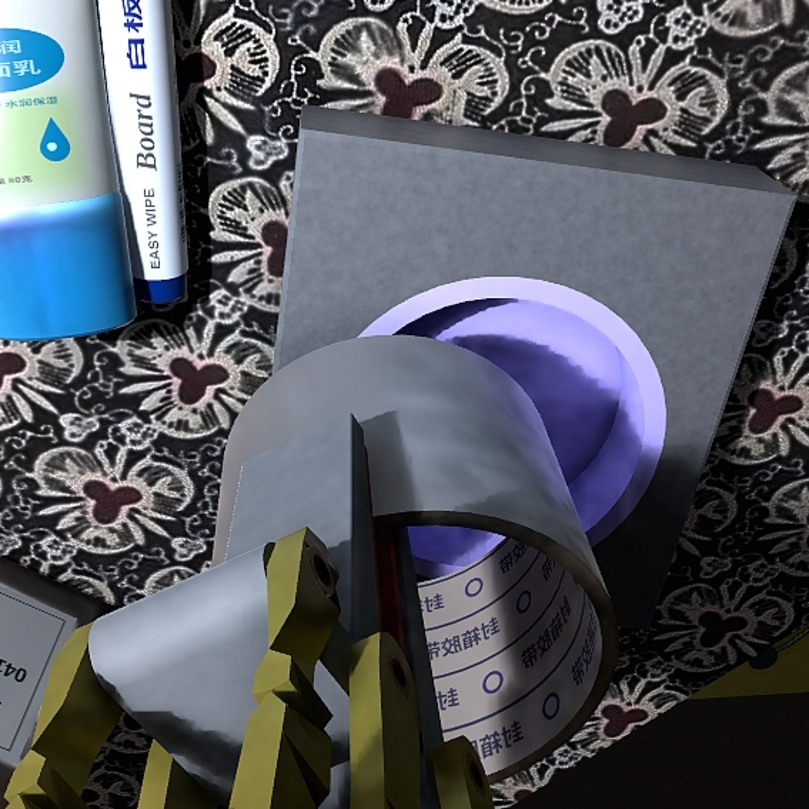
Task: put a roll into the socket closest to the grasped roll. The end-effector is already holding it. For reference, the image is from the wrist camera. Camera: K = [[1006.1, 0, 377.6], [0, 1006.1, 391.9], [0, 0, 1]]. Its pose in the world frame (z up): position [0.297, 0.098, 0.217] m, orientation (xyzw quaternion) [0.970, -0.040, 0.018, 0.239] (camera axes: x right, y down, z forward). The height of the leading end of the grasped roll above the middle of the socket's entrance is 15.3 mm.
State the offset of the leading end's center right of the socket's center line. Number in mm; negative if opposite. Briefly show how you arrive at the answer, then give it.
Leading end at (388, 476), socket at (489, 442)
Gap along the axis ≈ 15.3 mm
Pushed straight in, it lands at (384, 443)
Its miss has a component of 103.3 px left
Scale that way ≈ 3.92 px/mm
Offset = 103.3 / 3.92 = 26.4 mm
=> -26.4
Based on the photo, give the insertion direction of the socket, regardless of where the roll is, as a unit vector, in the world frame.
[0.00, 0.00, -1.00]
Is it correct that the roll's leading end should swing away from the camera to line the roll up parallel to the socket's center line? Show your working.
Leading end at (388, 476)
10 mm back along its center line: (391, 502)
If it were straight, that would be at (390, 499)
The difference has a component of 3.3 px away from the camera
At about 3.59 px/mm, that's 3.3 / 3.59 = 0.9 mm
Its tail end leans asin(0.9 / 10) = 5° that way, so its leading end points towards the camera
=> Yes
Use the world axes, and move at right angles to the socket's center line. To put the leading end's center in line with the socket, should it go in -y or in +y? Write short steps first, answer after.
Move right ≈ 26.4 mm, along [0.99, 0.13, 0.00]
Move away from the camera ≈ 6.0 mm, along [0.13, -0.99, 0.00]
y: 26.4 × 0.13 + 6.0 × -0.99 = -2.5 mm
=> -y
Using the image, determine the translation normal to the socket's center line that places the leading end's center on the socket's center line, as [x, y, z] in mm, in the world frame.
[26.9, -2.4, 0.0]
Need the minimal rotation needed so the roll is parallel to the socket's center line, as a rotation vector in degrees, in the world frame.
[-5, 0, 0]
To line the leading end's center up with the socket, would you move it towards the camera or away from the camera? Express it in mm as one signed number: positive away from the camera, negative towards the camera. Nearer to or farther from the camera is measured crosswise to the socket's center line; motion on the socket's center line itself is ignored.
+6.0
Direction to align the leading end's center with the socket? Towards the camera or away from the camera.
Away
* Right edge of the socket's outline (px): (644, 410)
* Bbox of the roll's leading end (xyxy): [224, 334, 549, 594]
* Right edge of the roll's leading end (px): (550, 443)
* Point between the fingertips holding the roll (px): (322, 485)
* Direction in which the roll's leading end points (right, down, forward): [-0.06, -0.54, 0.84]
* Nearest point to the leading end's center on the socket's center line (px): (499, 474)
